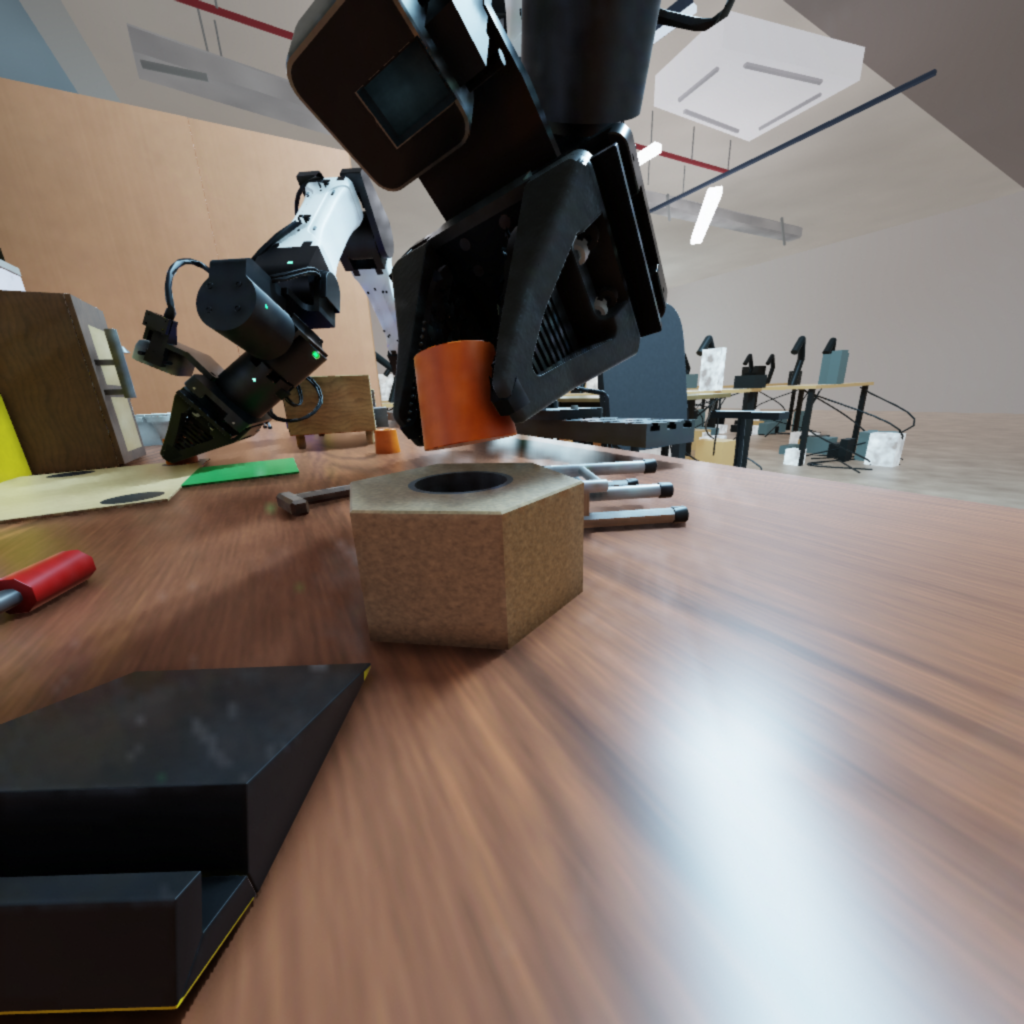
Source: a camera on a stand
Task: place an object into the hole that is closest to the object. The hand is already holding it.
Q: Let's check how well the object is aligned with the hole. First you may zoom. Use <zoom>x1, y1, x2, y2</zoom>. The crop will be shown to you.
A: <zoom>360, 330, 610, 580</zoom>
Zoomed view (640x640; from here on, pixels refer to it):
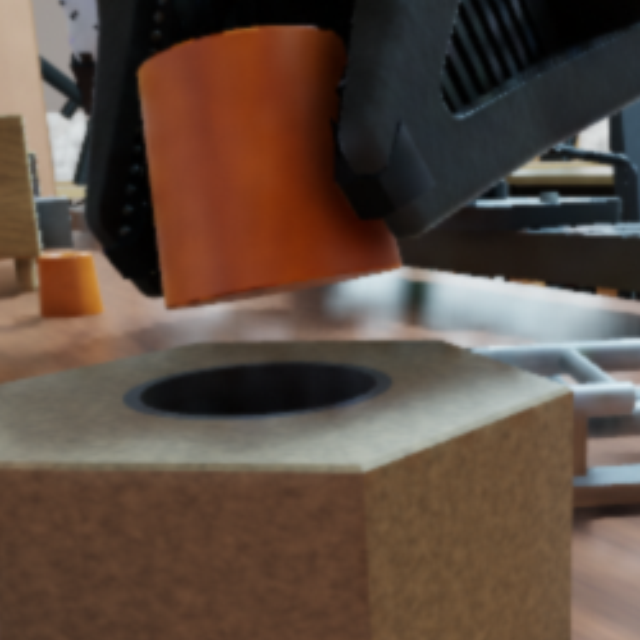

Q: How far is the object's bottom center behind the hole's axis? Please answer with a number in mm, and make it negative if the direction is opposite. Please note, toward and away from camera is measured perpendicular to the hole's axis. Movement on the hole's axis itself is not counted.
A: -4

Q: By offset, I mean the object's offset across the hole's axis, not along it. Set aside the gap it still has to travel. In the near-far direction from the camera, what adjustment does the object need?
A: Move it farther from the camera.

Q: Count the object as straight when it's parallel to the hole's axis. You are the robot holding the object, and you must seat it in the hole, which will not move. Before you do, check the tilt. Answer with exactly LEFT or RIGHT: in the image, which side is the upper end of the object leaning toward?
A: LEFT

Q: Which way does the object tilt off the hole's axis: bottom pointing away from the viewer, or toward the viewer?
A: toward

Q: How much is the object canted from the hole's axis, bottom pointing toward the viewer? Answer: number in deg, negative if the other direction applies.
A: 8.9

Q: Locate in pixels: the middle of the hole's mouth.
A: [259, 387]

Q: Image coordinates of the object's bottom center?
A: [285, 288]

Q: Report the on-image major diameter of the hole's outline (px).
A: 237 px

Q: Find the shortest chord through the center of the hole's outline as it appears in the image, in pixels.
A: 49 px

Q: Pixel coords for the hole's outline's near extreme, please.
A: [259, 414]

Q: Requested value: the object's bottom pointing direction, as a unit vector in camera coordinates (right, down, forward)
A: [0.18, 0.97, 0.15]

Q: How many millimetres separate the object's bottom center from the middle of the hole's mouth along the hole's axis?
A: 13 mm

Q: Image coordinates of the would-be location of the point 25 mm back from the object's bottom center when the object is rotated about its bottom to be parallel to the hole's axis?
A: [270, 76]

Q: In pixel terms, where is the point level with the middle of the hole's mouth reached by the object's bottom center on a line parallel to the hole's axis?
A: [292, 391]
